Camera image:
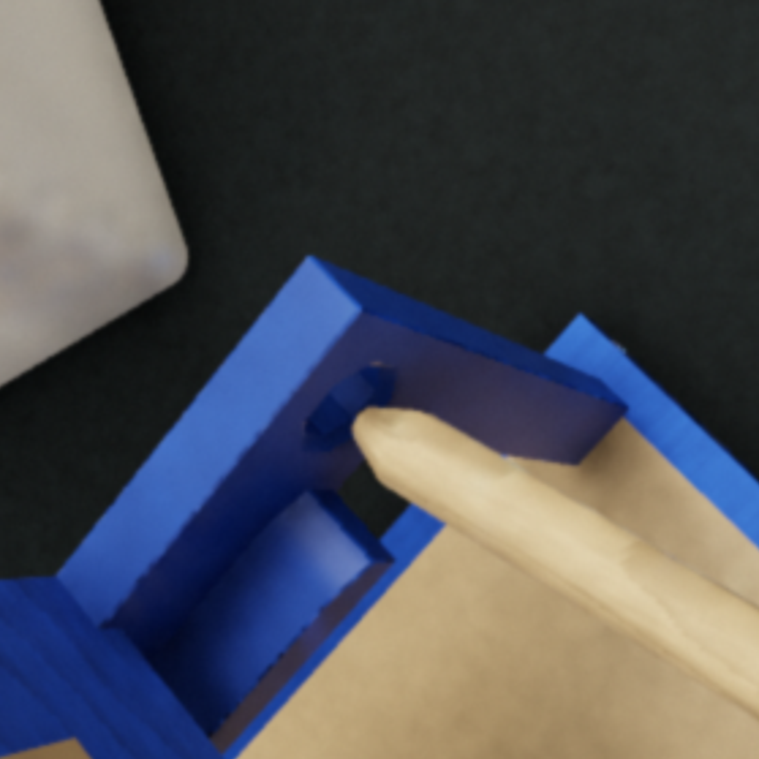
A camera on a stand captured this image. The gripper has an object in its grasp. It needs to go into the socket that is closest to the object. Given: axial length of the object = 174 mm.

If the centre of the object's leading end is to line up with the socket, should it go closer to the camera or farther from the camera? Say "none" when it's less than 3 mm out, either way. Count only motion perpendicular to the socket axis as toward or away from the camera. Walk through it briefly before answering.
Leading end at [362, 421], socket at [349, 408]
Gap along the axis ≈ 2.0 mm
Pushed straight in, it lands at [350, 408]
Its miss has a component of 1.0 px farther from the camera
Scale that way ≈ 4.02 px/mm
Offset = 1.0 / 4.02 = 0.2 mm
=> none
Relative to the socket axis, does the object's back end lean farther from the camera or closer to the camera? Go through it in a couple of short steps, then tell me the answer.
If it were straight, the object would be seen about 67° from end-on
It's seen about 58° from end-on
Its back end leans 67 - 58 = 9° closer to the camera, so its leading end points farther from the camera
=> closer
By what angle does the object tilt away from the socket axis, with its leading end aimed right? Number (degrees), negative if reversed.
-13
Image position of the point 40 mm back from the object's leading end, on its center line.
[698, 625]
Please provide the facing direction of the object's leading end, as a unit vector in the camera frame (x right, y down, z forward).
[-0.79, -0.48, 0.39]
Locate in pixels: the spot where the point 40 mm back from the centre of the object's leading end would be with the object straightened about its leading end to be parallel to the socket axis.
[637, 714]
